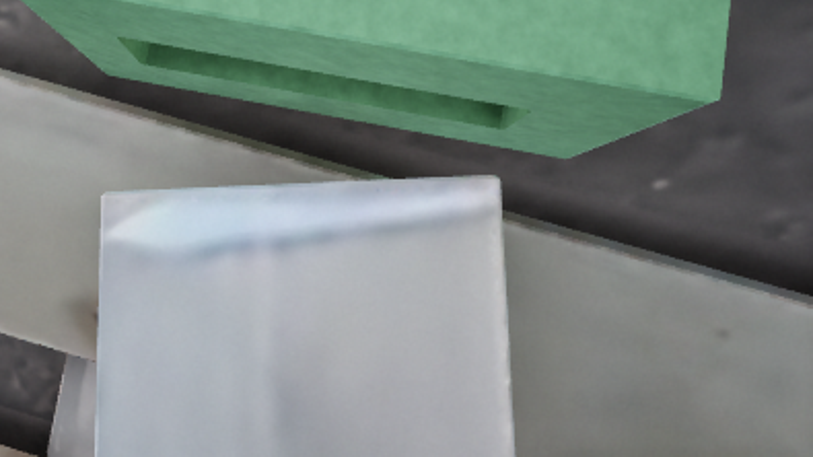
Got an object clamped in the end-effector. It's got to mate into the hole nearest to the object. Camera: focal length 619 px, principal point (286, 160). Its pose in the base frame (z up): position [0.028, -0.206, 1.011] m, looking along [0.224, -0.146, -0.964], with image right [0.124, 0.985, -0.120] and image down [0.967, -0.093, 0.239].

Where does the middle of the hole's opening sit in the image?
(318, 85)
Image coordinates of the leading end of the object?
(300, 183)
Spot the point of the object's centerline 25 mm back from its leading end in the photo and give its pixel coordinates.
(303, 307)
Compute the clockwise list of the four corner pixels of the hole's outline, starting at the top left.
(115, 36), (532, 110), (503, 129), (141, 64)
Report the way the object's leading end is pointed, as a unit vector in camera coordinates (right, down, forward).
[-0.02, -0.99, 0.14]
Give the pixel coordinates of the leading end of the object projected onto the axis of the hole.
(299, 182)
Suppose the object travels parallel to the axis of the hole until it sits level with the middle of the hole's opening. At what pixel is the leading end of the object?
(318, 88)
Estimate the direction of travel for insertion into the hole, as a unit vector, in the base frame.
[-0.88, 0.26, -0.39]
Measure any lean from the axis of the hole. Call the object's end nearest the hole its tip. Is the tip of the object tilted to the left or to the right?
The tip is tilted to the left.
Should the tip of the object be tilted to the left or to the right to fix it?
The tip should be tilted to the right.
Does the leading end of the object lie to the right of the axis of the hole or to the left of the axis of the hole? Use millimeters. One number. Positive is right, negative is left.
0
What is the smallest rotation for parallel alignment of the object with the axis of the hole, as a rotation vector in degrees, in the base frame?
[4, -2, -12]
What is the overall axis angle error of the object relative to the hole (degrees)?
13
